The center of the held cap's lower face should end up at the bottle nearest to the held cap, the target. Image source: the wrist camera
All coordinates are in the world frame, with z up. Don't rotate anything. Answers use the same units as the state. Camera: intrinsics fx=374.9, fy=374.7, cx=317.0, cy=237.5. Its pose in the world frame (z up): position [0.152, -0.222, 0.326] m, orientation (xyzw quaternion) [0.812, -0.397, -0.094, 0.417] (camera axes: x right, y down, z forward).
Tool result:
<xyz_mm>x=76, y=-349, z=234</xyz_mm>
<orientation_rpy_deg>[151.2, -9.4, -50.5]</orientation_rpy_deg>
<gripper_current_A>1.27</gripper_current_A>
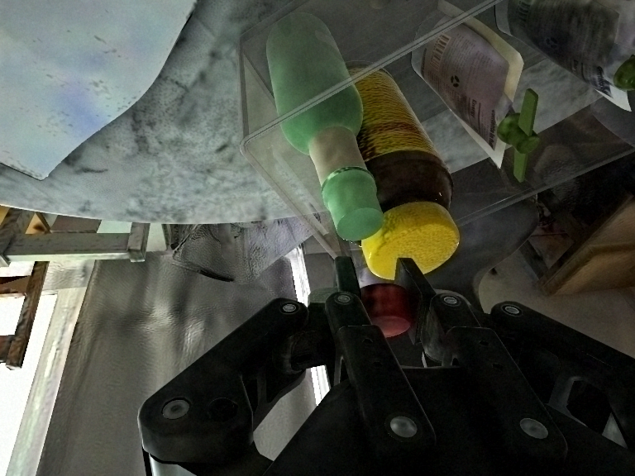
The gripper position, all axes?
x=76, y=-349, z=234
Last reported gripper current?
1.27 A
